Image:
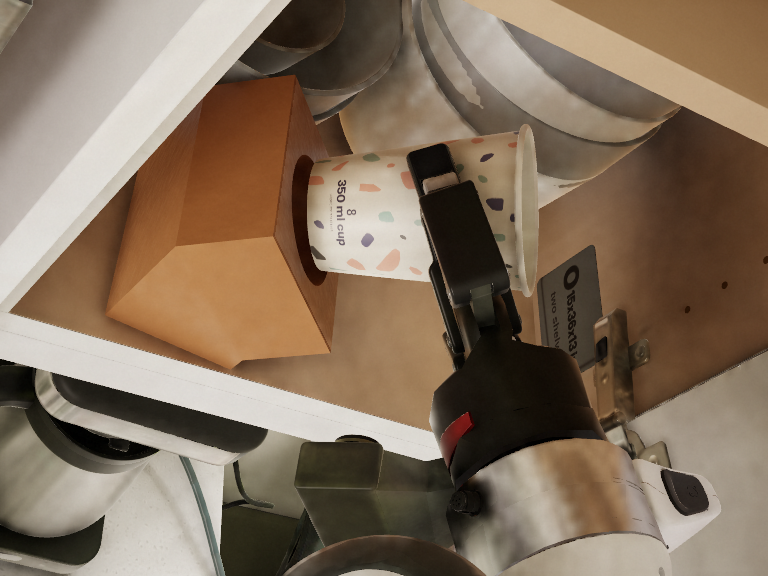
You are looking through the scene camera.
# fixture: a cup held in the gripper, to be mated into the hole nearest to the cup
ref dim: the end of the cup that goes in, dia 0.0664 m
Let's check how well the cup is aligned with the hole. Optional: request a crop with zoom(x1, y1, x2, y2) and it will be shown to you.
zoom(220, 90, 550, 420)
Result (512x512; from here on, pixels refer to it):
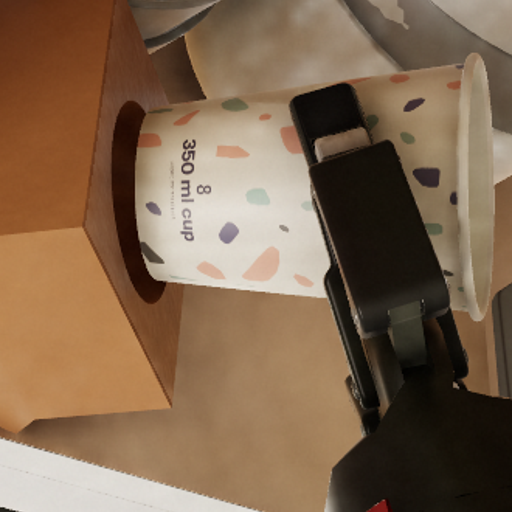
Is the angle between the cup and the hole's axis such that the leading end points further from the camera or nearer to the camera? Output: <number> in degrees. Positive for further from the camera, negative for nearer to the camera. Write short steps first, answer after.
If it were straight, the cup would be seen about 75° from end-on
It's seen about 76° from end-on
Its back end leans 76 - 75 = 1° further from the camera, so its leading end points nearer to the camera
Final answer: -1
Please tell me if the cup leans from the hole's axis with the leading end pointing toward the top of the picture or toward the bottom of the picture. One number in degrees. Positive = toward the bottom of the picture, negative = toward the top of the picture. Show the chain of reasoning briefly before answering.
Leading end at x=156, y=194
50 mm back along its center line: x=300, y=191
If it were straight, that would be at x=299, y=179
The difference has a component of 12.8 px toward the bottom of the picture
At about 2.97 px/mm, that's 12.8 / 2.97 = 4.3 mm
Its back end leans asin(4.3 / 50) = 5° that way, so its leading end points toward the top of the picture
Final answer: -5
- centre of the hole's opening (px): x=142, y=202
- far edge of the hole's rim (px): x=169, y=199
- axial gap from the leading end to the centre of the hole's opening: 4.6 mm
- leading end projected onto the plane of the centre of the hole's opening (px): x=143, y=195
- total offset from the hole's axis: 3.5 mm
